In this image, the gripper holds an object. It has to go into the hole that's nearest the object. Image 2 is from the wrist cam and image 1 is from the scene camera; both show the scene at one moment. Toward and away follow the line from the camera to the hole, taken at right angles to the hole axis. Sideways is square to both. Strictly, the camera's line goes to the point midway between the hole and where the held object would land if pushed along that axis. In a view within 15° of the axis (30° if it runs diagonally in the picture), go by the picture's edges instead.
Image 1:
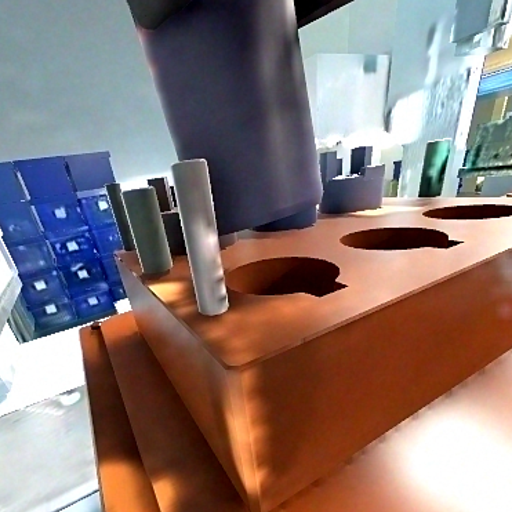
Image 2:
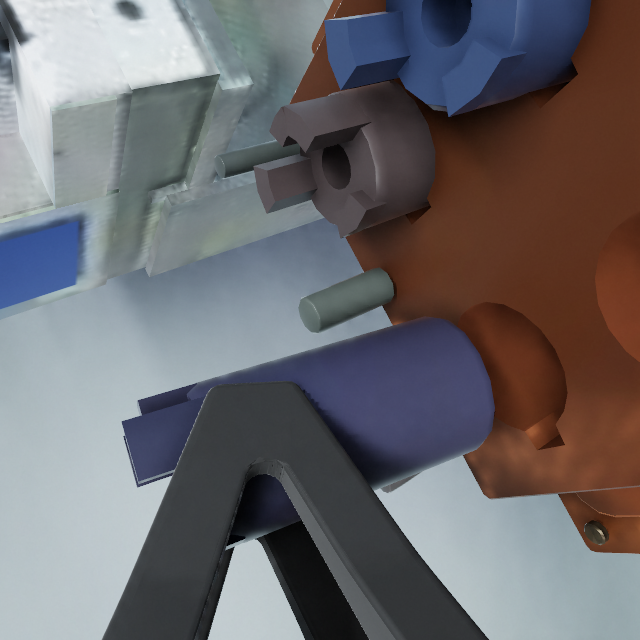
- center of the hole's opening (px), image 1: (284, 274)
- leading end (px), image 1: (261, 219)
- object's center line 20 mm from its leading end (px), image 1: (238, 124)
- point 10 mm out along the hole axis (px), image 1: (282, 233)
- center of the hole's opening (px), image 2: (510, 376)
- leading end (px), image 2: (448, 382)
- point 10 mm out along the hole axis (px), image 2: (478, 396)
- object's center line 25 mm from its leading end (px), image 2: (339, 419)
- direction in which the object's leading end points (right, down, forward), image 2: [0.90, -0.25, 0.36]
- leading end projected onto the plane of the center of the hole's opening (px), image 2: (492, 357)
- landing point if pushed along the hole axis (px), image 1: (265, 272)
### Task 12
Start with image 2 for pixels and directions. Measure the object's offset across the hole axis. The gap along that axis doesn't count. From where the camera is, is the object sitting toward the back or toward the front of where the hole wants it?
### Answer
back
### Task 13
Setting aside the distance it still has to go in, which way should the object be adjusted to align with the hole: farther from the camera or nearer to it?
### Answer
Nearer
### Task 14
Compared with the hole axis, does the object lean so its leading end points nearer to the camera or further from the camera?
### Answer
nearer
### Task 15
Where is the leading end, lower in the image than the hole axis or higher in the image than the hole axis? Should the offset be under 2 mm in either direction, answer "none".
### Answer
higher
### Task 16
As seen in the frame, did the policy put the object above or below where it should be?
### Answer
Above
